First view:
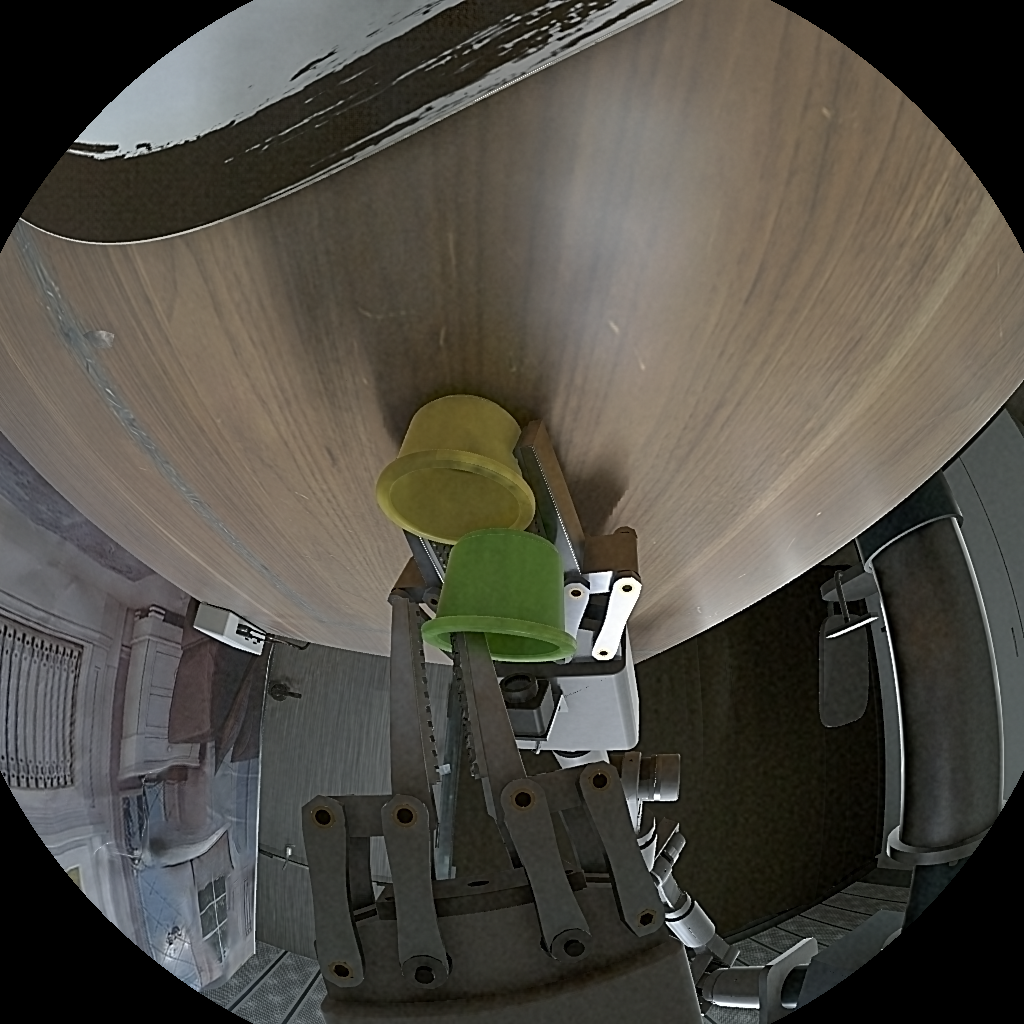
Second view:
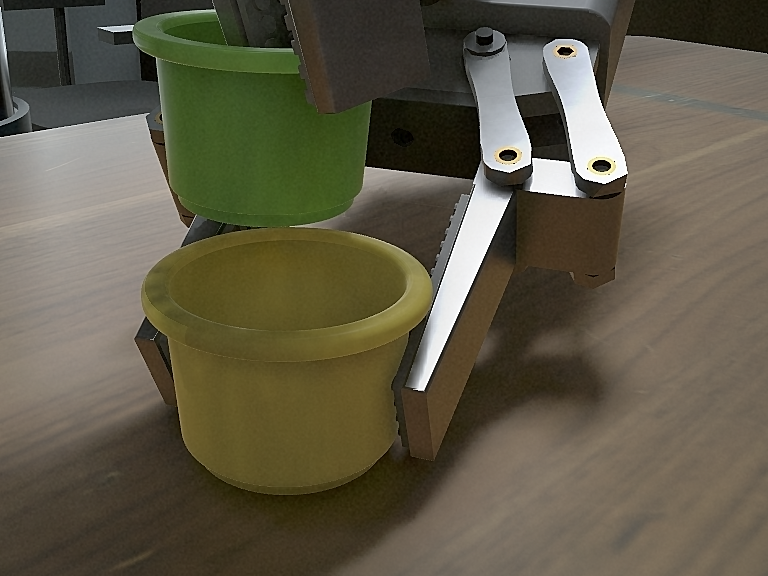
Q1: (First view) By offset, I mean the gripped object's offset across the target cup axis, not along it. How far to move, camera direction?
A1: 11 mm toward the camera.

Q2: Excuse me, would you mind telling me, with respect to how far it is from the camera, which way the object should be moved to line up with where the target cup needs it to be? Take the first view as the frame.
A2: Nearer the camera

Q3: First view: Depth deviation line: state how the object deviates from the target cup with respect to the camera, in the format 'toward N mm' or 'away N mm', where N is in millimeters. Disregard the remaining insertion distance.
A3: away 11 mm

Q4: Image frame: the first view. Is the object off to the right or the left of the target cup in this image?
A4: The right

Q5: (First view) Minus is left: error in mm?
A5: 20 mm

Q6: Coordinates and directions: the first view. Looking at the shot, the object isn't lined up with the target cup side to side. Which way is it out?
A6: Right
